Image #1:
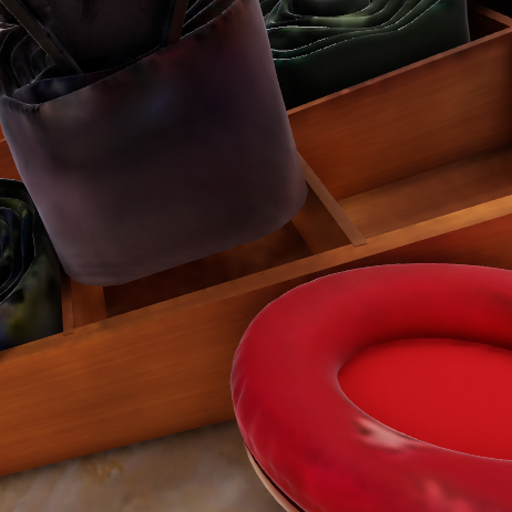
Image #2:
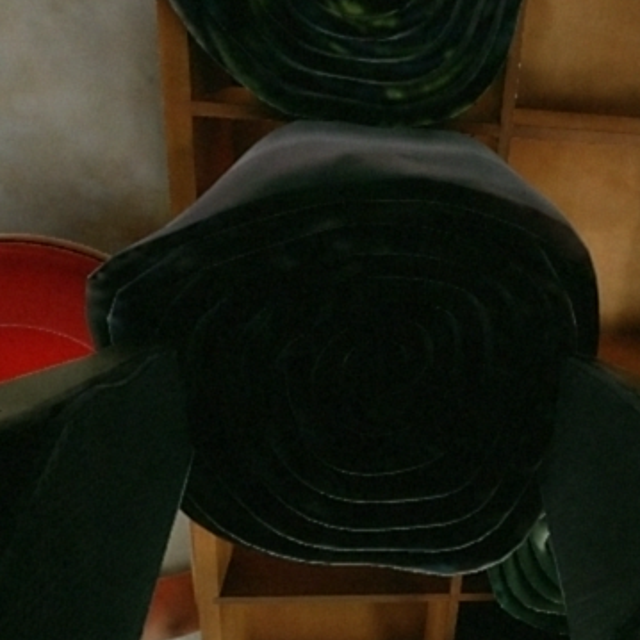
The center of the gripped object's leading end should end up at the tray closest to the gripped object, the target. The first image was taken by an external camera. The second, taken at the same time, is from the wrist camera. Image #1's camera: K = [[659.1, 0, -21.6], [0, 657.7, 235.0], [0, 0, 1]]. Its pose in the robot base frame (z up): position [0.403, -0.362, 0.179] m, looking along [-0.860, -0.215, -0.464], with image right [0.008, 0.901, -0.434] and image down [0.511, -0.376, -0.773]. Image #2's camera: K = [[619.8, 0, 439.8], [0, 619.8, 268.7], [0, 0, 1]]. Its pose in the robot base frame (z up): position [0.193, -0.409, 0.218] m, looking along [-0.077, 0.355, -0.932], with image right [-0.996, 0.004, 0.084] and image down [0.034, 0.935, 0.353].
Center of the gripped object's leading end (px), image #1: (169, 201)
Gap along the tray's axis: 2.0 mm
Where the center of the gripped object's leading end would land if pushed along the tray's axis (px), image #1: (170, 205)

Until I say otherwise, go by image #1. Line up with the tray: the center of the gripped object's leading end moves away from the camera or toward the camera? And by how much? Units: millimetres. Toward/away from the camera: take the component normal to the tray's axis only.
Toward, 8.0 mm

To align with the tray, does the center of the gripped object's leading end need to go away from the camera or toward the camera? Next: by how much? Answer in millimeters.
Toward, 8.0 mm
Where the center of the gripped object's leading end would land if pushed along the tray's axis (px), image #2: (374, 265)
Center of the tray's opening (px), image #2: (346, 268)
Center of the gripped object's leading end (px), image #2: (374, 267)
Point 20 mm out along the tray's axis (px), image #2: (341, 295)
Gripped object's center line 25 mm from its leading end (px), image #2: (373, 302)
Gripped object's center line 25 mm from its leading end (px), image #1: (145, 142)
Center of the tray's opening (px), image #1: (178, 216)

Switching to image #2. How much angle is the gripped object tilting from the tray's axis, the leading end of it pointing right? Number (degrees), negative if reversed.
0

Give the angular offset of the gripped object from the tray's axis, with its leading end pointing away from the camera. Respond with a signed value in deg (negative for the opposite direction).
+1

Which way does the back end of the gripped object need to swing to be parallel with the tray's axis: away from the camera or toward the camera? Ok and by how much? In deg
Away, 1 deg

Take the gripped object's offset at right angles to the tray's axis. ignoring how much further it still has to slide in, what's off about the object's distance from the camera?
it's too close

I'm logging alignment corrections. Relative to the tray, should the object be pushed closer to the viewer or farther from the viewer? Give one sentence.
It should be pushed farther from the viewer.
